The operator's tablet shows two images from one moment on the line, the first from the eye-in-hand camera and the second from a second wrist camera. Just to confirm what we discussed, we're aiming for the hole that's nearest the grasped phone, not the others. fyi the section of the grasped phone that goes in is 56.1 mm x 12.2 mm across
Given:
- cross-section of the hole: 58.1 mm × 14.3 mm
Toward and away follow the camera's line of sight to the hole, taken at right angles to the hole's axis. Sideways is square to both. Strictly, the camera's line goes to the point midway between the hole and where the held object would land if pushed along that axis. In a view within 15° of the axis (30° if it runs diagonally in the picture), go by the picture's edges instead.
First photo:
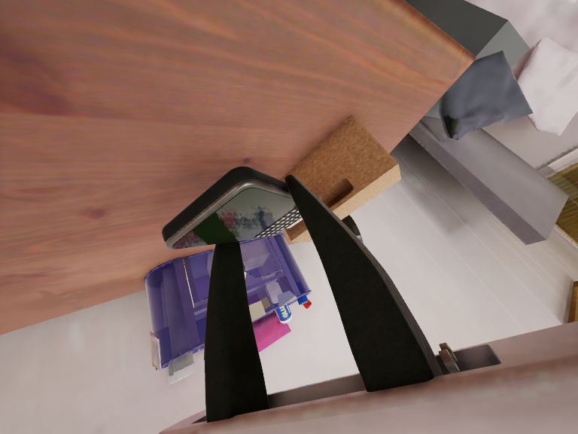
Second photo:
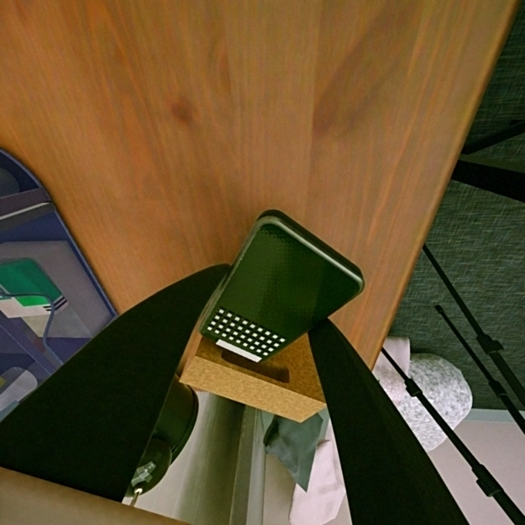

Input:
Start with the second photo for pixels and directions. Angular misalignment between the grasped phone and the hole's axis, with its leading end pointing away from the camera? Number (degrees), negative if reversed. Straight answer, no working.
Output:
+7
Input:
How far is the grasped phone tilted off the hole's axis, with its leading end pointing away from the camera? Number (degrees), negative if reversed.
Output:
+7
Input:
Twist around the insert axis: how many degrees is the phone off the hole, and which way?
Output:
3°, clockwise
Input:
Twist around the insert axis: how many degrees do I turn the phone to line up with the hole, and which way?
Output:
3°, counterclockwise
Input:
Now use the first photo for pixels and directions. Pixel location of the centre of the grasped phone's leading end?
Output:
(296, 216)
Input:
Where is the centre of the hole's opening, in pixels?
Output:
(323, 203)
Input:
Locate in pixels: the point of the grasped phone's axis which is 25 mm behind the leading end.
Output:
(282, 215)
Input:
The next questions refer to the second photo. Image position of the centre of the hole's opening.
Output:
(257, 363)
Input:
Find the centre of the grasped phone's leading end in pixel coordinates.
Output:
(232, 343)
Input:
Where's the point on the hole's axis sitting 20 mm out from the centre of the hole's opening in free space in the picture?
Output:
(270, 350)
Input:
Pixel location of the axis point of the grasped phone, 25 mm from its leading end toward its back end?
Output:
(246, 327)
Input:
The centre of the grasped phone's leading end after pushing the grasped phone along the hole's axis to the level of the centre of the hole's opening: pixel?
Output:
(227, 350)
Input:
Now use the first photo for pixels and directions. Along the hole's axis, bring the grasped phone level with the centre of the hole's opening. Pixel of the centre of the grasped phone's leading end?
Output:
(301, 217)
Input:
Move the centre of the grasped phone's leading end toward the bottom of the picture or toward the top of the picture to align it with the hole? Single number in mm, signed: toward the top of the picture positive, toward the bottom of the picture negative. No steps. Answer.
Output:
+19.3
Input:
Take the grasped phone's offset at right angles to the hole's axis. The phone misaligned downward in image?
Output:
Yes
